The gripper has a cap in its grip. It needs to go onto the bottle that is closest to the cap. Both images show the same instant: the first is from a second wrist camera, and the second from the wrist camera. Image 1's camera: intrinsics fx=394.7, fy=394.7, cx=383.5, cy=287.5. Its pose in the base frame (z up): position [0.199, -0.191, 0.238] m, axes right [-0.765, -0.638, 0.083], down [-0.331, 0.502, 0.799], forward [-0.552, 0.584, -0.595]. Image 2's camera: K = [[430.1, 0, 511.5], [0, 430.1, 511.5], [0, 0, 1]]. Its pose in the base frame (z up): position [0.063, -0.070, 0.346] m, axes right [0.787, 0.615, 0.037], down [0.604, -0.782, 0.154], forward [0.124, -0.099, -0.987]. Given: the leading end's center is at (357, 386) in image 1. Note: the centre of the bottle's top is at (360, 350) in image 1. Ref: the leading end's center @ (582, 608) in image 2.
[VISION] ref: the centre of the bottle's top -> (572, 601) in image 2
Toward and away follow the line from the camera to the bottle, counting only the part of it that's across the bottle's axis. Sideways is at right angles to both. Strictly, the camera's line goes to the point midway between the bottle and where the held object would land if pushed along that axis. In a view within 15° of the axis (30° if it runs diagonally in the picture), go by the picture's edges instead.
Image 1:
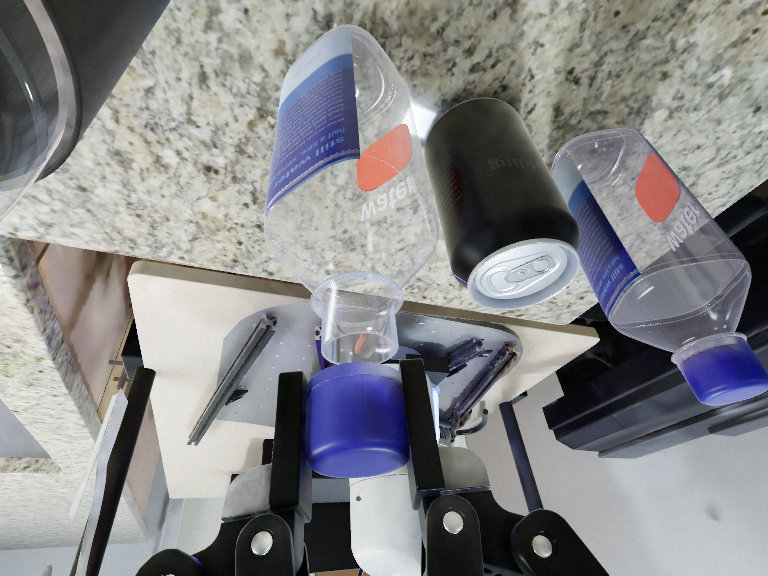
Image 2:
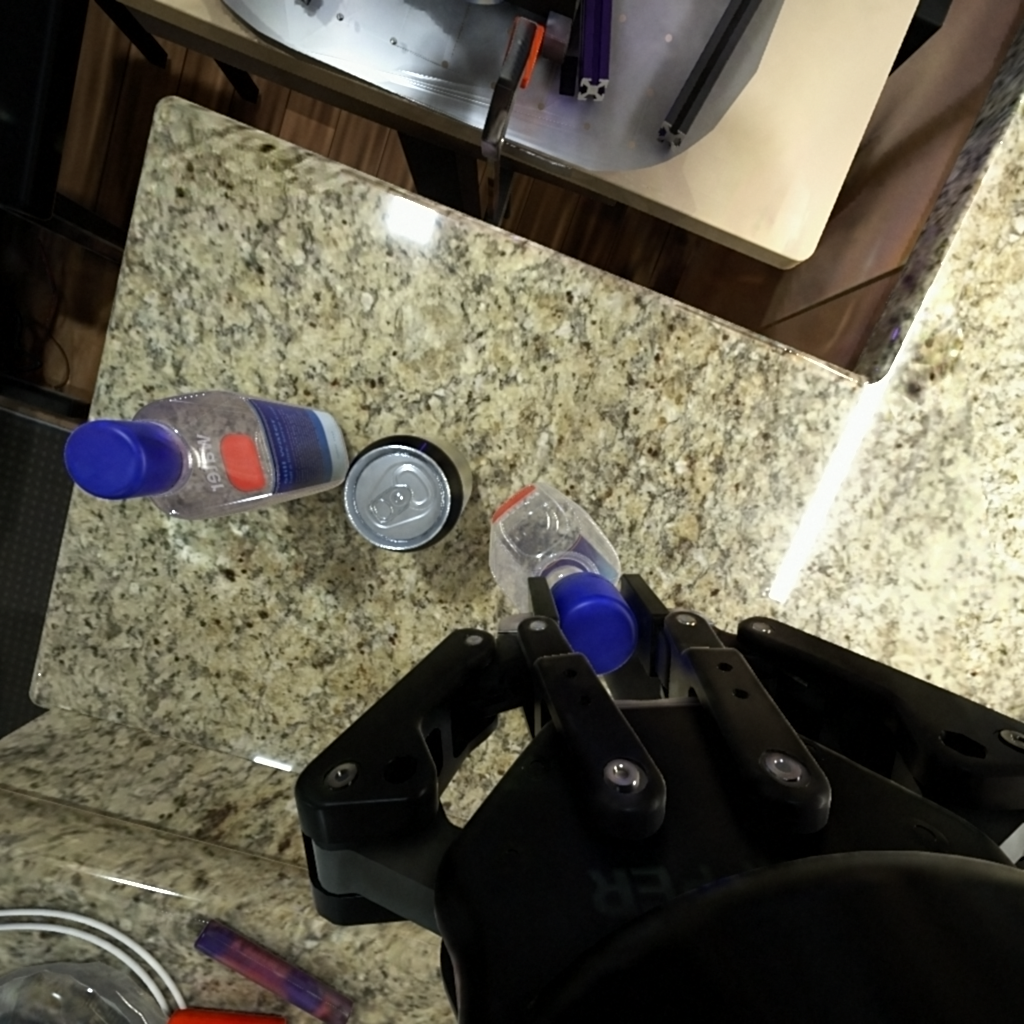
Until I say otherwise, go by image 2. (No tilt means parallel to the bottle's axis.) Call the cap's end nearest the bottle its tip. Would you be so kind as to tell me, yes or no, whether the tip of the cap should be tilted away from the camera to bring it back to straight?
Yes
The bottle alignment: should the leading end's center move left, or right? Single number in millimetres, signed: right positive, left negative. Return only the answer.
-2.0
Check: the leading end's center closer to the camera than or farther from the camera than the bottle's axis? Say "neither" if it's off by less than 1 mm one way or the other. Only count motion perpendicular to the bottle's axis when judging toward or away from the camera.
neither
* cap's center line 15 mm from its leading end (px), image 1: (358, 434)
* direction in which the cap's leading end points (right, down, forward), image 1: [-0.07, -0.76, 0.65]
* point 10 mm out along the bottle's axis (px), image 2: (577, 610)
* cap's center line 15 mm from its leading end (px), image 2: (591, 627)
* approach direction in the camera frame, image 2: [-0.04, -0.15, 0.99]
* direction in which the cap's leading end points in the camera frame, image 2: [-0.05, -0.22, 0.97]
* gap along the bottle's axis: 11.8 mm
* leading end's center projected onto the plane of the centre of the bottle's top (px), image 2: (576, 597)
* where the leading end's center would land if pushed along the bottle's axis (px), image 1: (355, 352)
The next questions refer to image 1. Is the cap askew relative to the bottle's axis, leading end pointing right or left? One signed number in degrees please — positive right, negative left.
1
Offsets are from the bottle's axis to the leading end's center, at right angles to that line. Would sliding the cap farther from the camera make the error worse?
Yes
